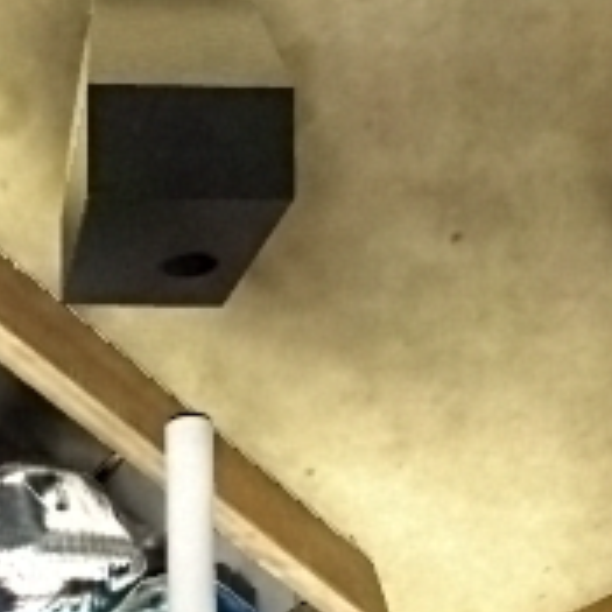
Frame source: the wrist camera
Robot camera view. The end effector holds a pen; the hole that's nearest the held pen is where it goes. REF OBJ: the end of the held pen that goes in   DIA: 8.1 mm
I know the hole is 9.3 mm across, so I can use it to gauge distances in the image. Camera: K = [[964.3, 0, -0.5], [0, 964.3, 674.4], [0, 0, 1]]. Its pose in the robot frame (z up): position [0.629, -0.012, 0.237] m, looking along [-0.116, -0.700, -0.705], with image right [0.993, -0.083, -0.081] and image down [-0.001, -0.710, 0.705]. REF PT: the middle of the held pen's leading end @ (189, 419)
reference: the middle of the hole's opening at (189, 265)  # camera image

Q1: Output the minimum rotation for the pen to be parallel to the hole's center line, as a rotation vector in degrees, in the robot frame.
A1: [8, 0, 0]

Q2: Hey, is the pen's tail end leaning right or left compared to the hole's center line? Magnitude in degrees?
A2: Right, 1°

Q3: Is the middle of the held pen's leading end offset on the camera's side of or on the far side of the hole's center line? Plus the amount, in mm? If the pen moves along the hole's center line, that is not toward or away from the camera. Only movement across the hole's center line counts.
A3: Camera's side, 2.0 mm

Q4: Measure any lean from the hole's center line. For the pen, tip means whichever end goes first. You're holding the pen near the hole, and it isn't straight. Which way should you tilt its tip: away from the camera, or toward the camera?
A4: toward

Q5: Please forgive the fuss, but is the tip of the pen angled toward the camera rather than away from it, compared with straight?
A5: No

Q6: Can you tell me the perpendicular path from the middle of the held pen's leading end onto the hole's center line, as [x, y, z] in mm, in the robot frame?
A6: [0.2, -1.4, -1.4]

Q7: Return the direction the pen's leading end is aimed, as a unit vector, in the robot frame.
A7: [0.00, 0.60, -0.80]
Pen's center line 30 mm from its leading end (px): (191, 585)
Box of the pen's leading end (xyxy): [165, 409, 212, 428]
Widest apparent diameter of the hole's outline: 53 px
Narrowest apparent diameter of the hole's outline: 22 px
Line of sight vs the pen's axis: 67°
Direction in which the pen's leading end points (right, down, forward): [0.02, -0.99, 0.14]
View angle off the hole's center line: 67°
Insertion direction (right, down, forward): [0.00, -1.00, 0.01]
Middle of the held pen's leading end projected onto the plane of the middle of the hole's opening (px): (188, 261)
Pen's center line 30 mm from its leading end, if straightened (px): (189, 589)
